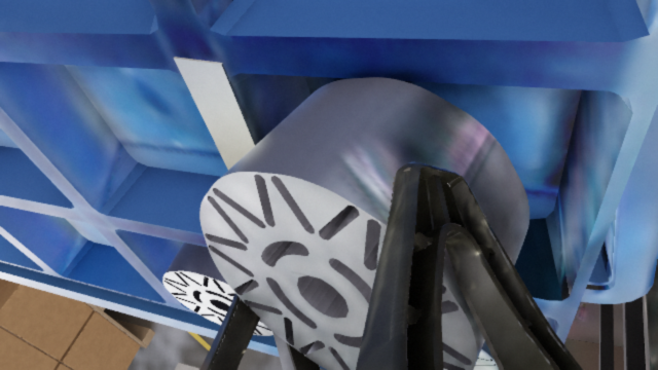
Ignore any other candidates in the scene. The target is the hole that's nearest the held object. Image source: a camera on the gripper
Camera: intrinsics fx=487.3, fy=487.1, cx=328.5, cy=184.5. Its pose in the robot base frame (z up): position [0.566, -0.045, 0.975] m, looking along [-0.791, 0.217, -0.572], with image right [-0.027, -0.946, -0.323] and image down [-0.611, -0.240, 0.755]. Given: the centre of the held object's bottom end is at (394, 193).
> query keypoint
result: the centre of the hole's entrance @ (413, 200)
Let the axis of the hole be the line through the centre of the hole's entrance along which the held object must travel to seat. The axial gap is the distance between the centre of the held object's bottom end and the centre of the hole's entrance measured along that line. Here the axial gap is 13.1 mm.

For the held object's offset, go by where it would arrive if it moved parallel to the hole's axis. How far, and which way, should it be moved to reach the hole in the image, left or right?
6.1 mm right

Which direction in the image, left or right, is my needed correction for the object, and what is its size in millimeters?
Right, 6.1 mm

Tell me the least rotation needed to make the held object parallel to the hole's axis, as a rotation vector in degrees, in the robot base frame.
[12, -8, 0]

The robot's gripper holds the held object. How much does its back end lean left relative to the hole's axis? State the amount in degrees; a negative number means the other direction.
12

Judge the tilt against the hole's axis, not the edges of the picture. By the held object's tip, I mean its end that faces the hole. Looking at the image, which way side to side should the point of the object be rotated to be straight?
Left

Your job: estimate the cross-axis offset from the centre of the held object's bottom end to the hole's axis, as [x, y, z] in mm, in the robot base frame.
[-18.8, -4.7, 0.0]

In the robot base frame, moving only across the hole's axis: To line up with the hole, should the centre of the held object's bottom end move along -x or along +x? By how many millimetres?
18.8 mm -x

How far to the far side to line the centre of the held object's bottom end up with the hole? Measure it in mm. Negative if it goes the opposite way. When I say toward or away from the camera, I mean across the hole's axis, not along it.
18.4

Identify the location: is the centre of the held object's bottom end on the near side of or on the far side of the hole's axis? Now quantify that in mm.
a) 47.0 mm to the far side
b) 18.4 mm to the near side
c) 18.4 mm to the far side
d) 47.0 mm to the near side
b

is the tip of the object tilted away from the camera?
yes

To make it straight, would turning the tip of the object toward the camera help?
Yes
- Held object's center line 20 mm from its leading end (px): (362, 239)
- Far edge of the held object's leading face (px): (372, 263)
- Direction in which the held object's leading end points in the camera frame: [0.51, -0.60, 0.61]
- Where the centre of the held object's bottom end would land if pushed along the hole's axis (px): (405, 160)
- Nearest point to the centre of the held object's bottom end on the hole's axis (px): (404, 232)
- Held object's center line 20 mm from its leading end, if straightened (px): (376, 250)
